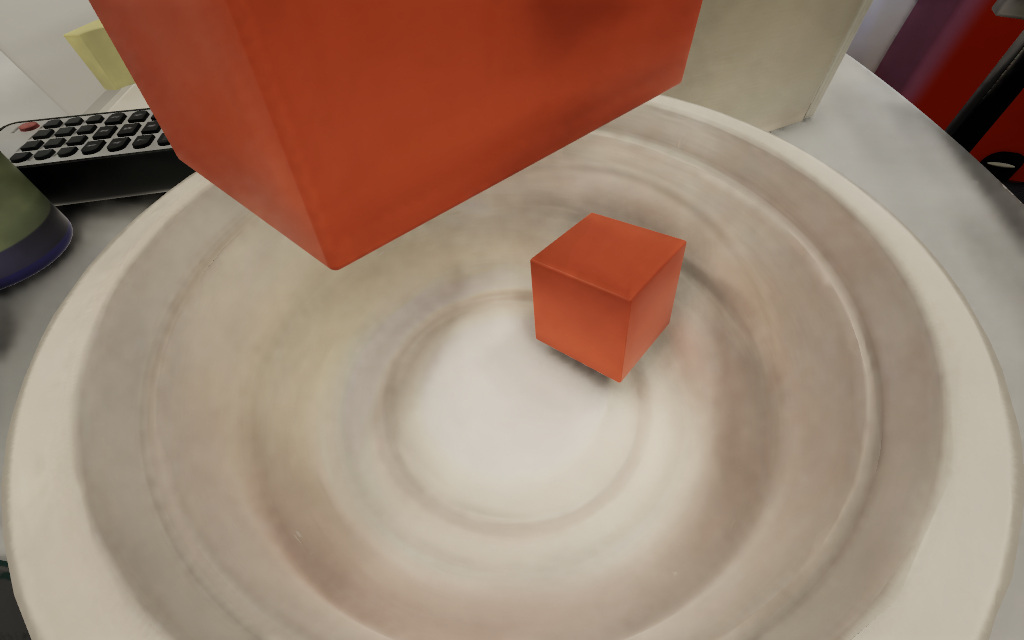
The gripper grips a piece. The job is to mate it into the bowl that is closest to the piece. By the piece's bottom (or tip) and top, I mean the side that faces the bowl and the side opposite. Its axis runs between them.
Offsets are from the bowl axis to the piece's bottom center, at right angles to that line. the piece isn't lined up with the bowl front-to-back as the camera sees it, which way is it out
forward, toward the camera
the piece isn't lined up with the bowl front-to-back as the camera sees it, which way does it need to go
back, away from the camera
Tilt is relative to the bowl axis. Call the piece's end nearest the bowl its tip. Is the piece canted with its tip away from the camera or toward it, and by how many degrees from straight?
Tip toward the camera, 4.4°
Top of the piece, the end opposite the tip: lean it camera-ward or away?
Camera-ward
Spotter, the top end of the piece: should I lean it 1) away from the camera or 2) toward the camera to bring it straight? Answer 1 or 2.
2
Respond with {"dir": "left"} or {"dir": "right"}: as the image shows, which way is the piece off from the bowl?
{"dir": "left"}
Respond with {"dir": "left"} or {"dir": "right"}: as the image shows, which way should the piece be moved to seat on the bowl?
{"dir": "right"}
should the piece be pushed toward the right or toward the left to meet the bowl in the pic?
toward the right
